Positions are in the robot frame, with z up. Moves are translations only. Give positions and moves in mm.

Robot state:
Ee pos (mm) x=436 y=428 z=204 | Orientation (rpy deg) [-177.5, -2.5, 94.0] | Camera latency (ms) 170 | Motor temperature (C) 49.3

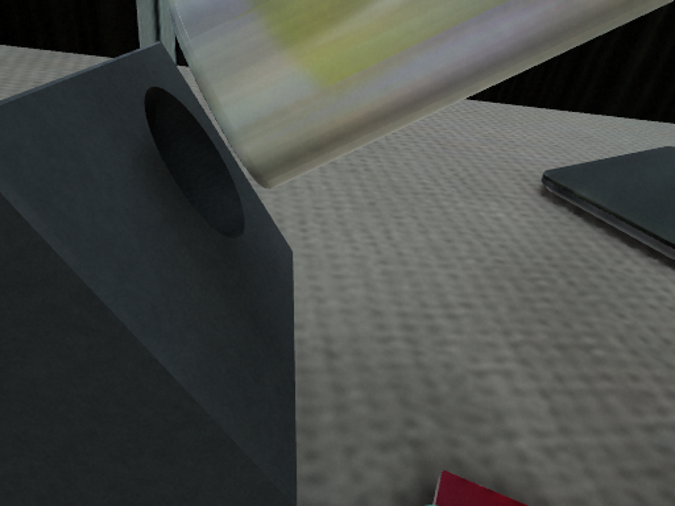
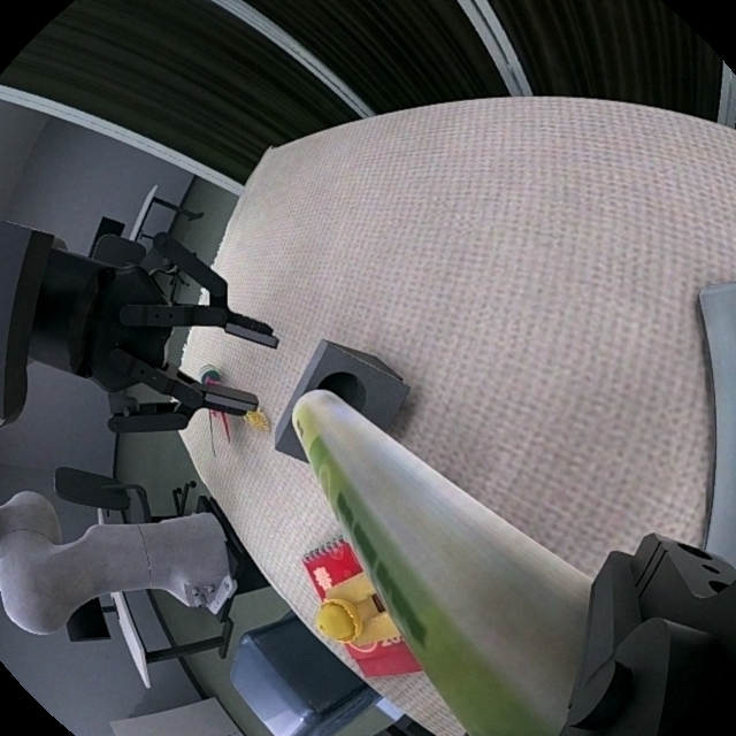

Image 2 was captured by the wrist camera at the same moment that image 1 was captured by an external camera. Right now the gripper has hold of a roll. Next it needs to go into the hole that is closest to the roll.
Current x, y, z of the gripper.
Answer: x=436 y=428 z=204
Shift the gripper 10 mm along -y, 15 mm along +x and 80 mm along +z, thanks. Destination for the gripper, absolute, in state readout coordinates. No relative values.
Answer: x=451 y=418 z=284
